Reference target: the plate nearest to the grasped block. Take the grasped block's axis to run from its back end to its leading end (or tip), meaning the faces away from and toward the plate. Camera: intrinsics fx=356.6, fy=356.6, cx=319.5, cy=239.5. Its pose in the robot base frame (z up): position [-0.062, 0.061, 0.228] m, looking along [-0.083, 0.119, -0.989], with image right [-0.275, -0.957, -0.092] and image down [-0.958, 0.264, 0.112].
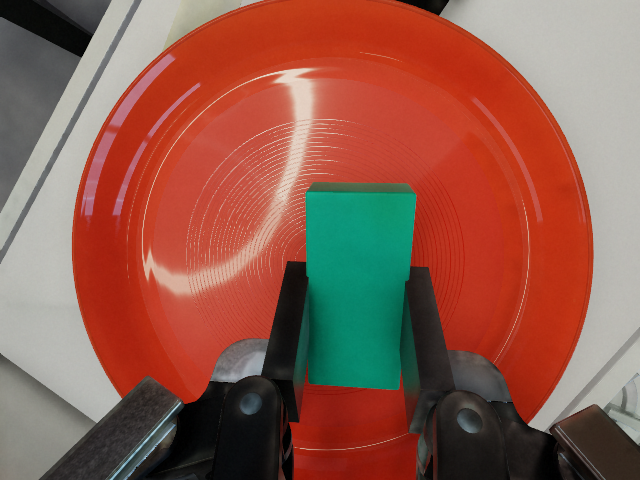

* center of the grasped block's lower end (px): (356, 277)
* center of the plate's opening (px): (313, 273)
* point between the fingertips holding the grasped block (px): (356, 284)
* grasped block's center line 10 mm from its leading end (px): (356, 292)
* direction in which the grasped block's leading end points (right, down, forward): [0.10, -0.33, 0.94]

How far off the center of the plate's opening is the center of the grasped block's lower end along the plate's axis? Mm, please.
Hard to tell from nearly end-on: about 3 to 17 mm. A side view would help.
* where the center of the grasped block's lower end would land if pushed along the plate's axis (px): (356, 270)
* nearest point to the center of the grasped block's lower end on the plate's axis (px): (309, 282)

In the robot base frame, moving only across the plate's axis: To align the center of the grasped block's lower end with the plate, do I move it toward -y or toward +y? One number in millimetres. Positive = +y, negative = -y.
15

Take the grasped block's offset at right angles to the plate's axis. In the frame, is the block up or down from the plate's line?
It's up from the line in the frame.

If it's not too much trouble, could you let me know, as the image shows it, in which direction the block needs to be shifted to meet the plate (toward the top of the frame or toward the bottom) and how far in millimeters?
Toward the bottom of the frame, 2 mm

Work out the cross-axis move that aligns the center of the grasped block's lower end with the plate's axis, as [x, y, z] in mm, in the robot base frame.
[2.5, 15.0, 0.0]

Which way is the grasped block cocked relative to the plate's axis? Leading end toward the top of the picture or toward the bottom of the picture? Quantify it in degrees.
up, 12.7 degrees

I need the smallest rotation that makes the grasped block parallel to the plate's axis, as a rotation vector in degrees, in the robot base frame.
[4, 12, 0]

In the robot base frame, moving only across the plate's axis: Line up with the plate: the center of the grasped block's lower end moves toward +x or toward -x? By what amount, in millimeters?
+x, 3 mm

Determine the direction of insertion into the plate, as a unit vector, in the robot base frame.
[0.00, 0.00, -1.00]

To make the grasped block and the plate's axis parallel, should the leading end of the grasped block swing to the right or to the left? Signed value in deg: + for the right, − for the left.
-0.5
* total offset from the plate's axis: 15 mm
